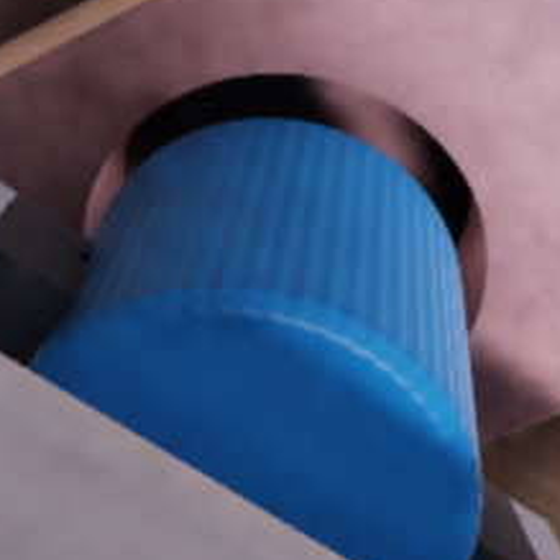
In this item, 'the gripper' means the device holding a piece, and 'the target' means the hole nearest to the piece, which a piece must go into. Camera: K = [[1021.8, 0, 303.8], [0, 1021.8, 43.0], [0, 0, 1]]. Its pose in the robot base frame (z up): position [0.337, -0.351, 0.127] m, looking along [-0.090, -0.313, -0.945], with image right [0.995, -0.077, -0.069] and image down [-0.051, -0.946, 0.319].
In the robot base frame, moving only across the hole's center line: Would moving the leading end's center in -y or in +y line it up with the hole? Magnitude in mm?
1.7 mm +y
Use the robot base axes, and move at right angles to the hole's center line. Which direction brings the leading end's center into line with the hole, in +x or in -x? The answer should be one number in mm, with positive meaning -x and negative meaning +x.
-0.9
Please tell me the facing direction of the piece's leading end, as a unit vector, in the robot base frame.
[0.01, 0.01, -1.00]
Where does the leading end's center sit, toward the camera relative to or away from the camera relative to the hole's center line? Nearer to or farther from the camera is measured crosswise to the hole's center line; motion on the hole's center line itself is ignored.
away
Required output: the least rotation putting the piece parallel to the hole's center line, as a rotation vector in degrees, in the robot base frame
[0, 0, 0]
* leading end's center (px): (274, 287)
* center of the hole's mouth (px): (282, 264)
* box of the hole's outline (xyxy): [83, 73, 487, 431]
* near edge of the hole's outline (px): (315, 76)
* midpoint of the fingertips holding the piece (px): (223, 398)
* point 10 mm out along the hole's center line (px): (274, 313)
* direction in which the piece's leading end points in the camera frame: [0.07, -0.33, 0.94]
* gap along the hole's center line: 2.1 mm
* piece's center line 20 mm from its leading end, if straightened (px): (254, 402)
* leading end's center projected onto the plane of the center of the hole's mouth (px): (276, 277)
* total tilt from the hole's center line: 0.5°
